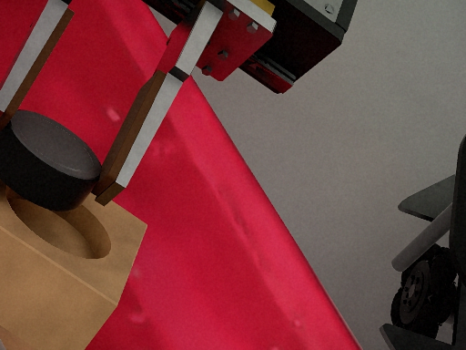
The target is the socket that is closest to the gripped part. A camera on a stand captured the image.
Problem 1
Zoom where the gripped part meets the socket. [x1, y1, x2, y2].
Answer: [0, 90, 260, 350]
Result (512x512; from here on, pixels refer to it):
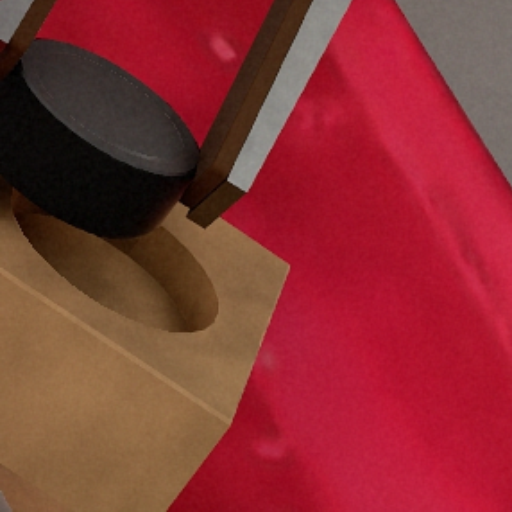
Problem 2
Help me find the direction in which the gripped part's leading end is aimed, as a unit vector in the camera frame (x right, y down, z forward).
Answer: [-0.59, 0.75, 0.29]
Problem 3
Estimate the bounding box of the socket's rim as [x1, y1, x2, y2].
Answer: [11, 174, 218, 332]
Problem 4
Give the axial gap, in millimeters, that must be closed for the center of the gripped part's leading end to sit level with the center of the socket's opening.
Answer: 5.5 mm
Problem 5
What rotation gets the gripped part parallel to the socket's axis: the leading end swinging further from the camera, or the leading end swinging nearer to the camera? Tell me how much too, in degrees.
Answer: 1° nearer
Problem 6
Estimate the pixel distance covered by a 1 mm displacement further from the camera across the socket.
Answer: 2.6
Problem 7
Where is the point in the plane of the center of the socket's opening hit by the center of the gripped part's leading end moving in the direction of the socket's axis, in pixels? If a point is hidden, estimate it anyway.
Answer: (47, 197)
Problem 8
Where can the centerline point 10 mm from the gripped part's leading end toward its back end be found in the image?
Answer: (98, 124)
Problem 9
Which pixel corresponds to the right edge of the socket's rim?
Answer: (217, 317)
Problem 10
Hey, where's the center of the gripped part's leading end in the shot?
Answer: (65, 171)
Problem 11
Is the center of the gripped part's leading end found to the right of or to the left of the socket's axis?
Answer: left
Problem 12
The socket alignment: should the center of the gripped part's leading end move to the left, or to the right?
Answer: right
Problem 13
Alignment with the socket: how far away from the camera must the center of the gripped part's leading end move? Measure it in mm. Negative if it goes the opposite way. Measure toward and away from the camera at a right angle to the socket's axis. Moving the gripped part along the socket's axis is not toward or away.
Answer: -2.4
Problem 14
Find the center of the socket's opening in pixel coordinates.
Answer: (117, 251)
